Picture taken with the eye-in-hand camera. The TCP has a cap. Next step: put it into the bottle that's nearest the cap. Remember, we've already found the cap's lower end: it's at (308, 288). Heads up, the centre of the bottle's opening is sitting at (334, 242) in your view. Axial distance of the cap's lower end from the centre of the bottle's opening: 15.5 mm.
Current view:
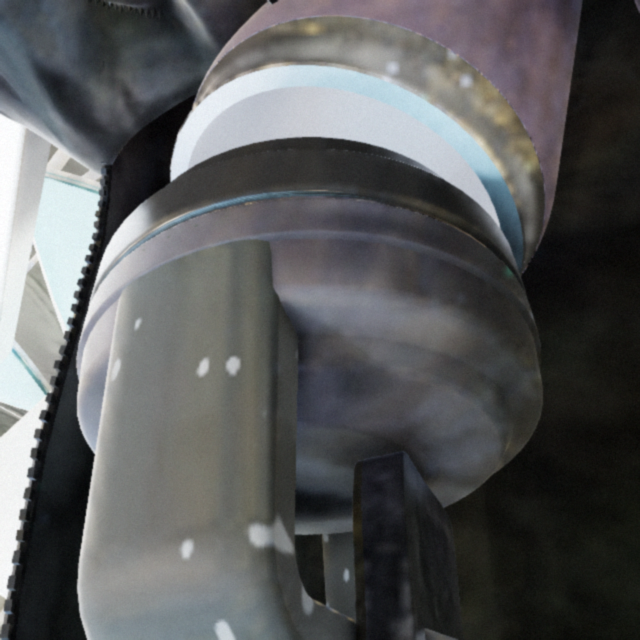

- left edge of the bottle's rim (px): (186, 168)
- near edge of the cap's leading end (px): (371, 144)
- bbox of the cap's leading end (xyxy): [129, 138, 485, 383]
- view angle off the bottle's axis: 45°
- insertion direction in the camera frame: [0.33, -0.72, 0.61]
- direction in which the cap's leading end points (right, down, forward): [-0.03, -0.78, 0.63]
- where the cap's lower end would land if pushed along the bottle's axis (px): (333, 239)
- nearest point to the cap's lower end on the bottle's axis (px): (310, 291)
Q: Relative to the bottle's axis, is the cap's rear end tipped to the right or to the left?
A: right
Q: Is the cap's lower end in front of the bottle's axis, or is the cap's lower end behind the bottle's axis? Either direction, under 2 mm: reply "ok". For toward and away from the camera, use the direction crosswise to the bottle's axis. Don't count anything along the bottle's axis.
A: ok
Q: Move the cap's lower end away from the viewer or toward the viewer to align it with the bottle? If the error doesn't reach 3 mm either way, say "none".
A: none
